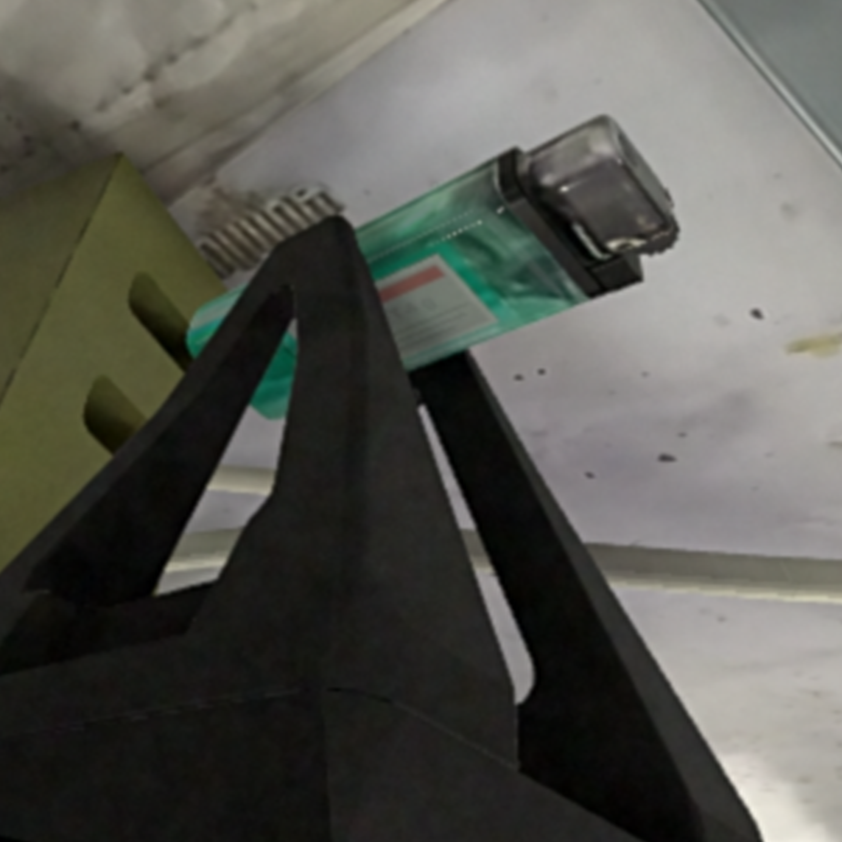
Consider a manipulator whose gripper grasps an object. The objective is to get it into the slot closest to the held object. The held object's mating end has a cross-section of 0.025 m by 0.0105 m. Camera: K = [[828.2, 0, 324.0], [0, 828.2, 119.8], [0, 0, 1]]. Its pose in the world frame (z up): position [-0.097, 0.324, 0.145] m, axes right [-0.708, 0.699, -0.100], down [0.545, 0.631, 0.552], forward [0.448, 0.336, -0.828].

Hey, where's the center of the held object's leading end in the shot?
[236, 365]
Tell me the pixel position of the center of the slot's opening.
[129, 435]
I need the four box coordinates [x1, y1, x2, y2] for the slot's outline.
[83, 375, 170, 496]
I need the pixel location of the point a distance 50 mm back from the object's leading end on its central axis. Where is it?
[468, 262]
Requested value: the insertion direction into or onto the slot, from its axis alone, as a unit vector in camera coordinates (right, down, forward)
[-0.89, 0.33, 0.33]
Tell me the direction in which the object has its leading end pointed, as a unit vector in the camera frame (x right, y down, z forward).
[-0.75, 0.45, 0.48]
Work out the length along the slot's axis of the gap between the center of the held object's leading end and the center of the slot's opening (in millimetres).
26.0 mm
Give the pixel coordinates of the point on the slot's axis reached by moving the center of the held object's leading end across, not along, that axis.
[247, 406]
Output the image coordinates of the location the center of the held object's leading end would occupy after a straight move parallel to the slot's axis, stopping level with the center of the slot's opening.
[119, 397]
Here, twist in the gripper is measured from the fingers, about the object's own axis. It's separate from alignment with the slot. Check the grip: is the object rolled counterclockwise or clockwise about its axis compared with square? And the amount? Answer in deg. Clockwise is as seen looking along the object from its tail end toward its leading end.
clockwise, 6 degrees
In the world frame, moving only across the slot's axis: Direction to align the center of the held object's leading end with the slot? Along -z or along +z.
+z
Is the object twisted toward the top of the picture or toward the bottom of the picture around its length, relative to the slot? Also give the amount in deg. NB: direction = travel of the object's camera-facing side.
up, 3 degrees
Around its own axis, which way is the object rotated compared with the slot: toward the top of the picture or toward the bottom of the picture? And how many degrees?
up, 3 degrees
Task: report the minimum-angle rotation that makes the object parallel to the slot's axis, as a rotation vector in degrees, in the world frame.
[-1, -4, -13]
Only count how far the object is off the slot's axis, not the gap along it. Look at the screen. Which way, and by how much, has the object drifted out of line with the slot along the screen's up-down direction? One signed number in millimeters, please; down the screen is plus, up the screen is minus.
-7.3 mm
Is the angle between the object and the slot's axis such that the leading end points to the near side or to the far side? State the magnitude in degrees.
far side, 12 degrees
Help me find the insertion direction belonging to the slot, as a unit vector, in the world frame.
[0.95, -0.30, 0.00]
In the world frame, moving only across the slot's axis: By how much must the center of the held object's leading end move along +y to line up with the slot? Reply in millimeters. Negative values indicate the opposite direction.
+5.5
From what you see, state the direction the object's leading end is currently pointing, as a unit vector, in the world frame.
[0.99, -0.08, -0.07]
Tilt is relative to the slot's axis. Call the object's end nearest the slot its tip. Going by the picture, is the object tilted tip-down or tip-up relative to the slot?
tip-down
